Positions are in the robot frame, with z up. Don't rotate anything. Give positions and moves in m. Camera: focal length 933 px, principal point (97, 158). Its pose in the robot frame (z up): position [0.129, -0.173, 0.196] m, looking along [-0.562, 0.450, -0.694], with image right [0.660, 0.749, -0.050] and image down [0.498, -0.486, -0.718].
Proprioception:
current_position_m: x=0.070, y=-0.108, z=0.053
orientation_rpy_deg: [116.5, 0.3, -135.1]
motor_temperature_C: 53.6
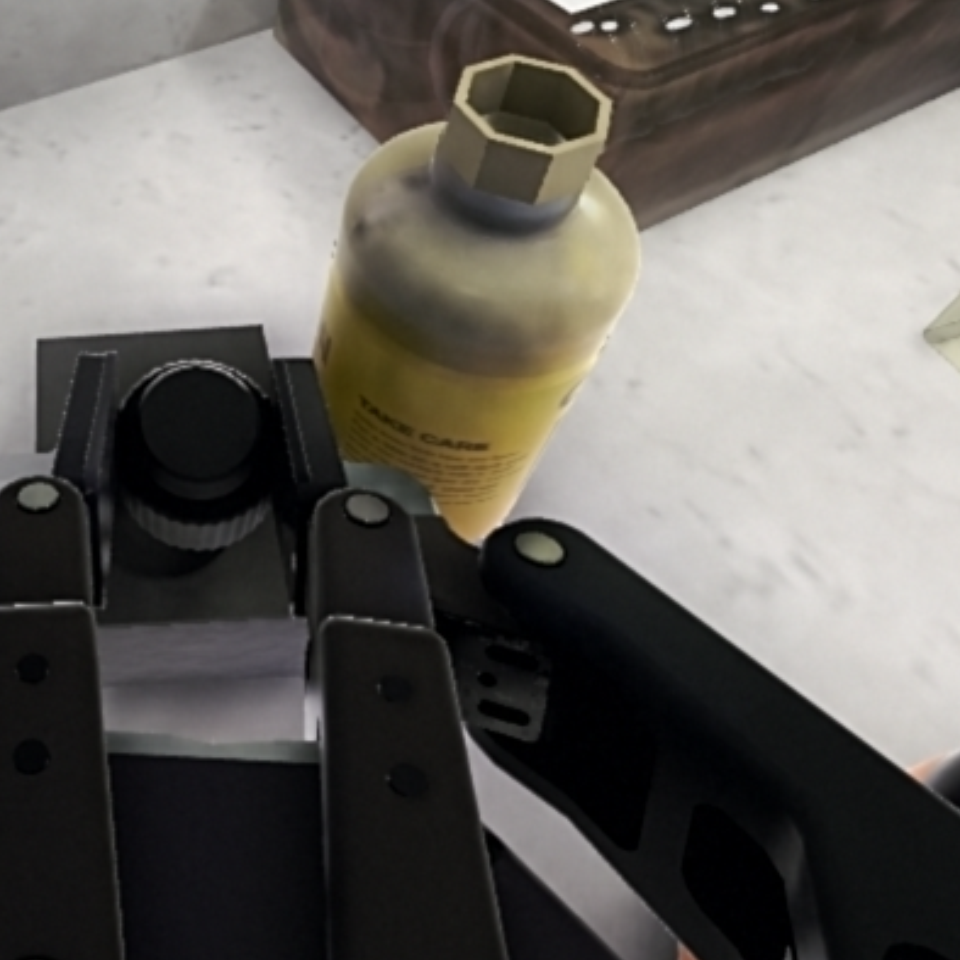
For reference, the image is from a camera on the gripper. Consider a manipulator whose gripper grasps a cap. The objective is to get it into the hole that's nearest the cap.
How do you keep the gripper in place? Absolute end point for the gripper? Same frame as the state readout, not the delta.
x=0.070, y=-0.108, z=0.053
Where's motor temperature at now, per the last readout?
53.6 C
